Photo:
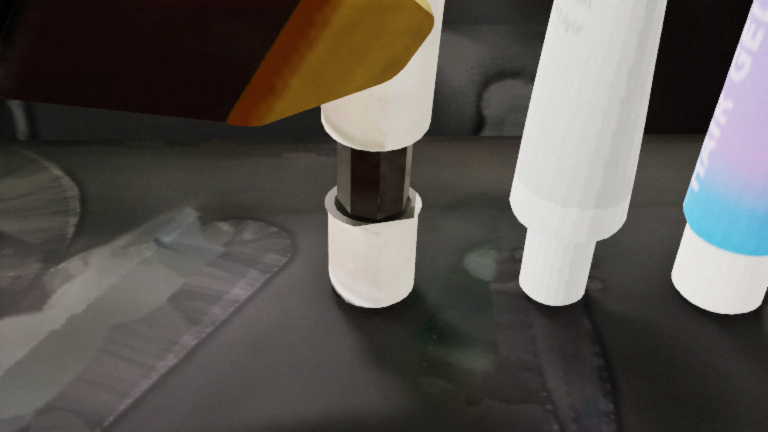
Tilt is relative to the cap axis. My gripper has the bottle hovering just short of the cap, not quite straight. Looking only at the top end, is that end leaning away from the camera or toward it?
Toward the camera.
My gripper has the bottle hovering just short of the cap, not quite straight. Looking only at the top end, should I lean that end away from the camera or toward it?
Away from the camera.
